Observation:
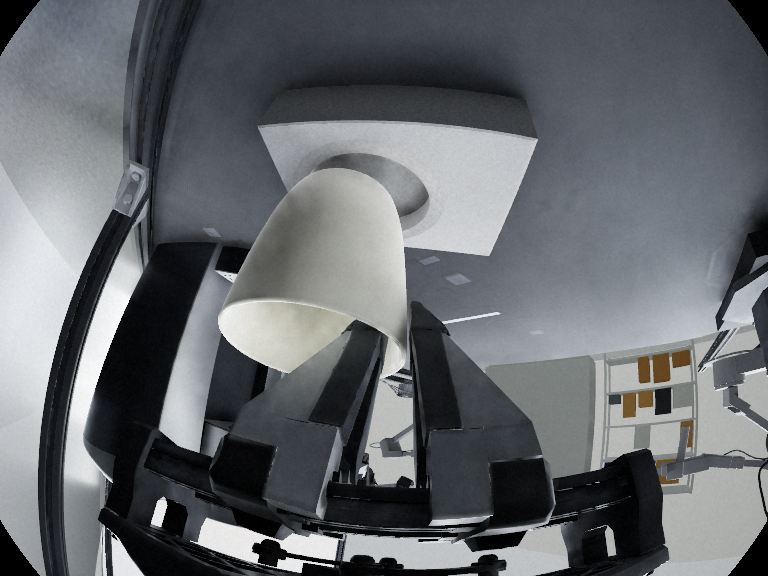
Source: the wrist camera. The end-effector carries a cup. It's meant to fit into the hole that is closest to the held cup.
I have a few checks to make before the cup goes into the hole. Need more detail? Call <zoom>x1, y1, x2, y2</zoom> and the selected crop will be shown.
<zoom>180, 30, 510, 360</zoom>
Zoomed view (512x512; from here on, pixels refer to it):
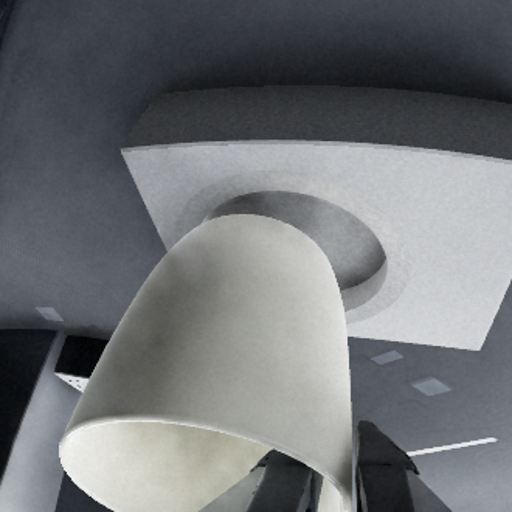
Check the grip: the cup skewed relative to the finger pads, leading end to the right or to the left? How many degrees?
1° right
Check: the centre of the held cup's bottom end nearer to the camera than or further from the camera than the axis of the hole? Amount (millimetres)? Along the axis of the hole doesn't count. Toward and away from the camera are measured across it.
6.4 mm further
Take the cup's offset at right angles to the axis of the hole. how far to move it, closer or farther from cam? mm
closer, 6.4 mm
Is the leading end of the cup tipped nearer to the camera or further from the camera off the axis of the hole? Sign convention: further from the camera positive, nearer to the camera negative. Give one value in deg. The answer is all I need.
12
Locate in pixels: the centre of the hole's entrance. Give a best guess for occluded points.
[290, 262]
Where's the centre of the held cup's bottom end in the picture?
[253, 279]
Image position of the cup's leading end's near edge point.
[267, 214]
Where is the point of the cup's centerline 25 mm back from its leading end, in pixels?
[240, 327]
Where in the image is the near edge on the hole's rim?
[311, 195]
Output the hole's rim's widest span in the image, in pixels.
193
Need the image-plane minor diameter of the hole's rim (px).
121
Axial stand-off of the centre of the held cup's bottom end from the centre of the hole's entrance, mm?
6.7 mm
